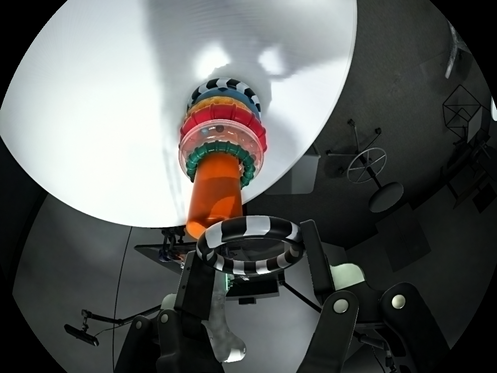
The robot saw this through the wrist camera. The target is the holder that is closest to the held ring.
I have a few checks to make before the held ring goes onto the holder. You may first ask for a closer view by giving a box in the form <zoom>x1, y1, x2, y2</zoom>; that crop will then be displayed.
<zoom>170, 90, 410, 330</zoom>
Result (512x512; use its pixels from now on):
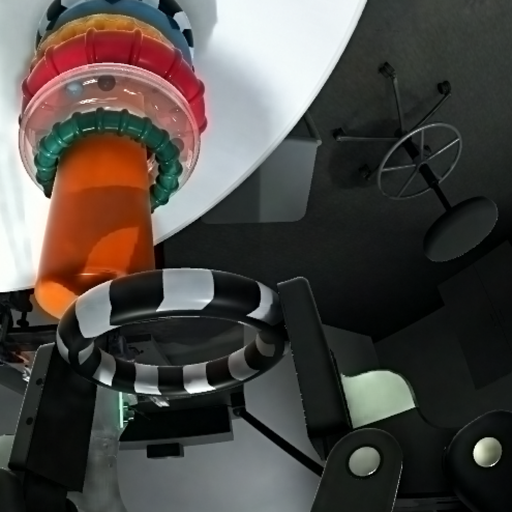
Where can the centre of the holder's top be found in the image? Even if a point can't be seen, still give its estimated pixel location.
[95, 305]
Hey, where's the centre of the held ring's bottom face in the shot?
[174, 329]
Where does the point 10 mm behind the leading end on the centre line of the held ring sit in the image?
[176, 364]
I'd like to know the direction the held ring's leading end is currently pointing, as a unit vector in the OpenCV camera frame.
[-0.04, -0.69, 0.72]
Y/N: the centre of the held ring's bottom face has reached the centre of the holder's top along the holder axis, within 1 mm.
no
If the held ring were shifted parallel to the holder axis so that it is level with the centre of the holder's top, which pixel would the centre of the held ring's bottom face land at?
[169, 275]
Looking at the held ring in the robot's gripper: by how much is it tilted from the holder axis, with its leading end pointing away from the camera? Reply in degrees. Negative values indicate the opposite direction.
5.1
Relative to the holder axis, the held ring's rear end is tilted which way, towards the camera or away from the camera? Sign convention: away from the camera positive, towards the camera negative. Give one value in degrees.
-5.1
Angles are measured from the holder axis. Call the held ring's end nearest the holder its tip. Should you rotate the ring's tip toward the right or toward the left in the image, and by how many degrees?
Toward the left, 1.8°
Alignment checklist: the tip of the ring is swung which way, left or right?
right
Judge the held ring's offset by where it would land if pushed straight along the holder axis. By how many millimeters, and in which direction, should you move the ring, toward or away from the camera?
18.6 mm away from the camera
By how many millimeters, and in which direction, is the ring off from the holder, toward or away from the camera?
18.6 mm toward the camera
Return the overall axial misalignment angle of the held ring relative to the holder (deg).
5.4°
